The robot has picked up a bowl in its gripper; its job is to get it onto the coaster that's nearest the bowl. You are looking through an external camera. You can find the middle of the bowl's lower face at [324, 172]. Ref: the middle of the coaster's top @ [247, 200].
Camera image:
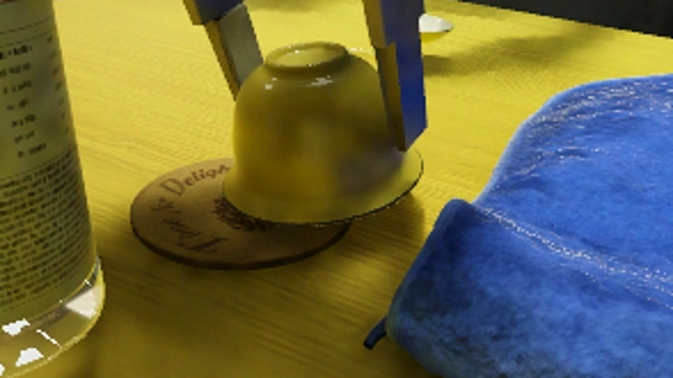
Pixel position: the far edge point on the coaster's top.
[252, 155]
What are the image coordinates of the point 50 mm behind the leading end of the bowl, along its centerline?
[308, 67]
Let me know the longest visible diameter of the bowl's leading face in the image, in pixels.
202 px
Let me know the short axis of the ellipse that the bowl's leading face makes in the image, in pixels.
95 px
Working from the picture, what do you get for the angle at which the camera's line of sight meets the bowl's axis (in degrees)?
62 degrees
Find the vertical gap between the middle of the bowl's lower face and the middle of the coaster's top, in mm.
9.8 mm
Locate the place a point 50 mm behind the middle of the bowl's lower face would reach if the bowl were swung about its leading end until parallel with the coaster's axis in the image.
[327, 65]
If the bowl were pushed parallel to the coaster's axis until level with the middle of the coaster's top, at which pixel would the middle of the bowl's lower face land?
[323, 191]
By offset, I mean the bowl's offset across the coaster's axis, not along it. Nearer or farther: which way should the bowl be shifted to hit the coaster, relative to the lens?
Nearer
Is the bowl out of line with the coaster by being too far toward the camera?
No
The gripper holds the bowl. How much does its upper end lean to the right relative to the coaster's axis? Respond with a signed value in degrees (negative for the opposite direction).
-9
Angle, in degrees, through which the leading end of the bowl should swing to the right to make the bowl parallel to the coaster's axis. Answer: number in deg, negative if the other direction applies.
-9
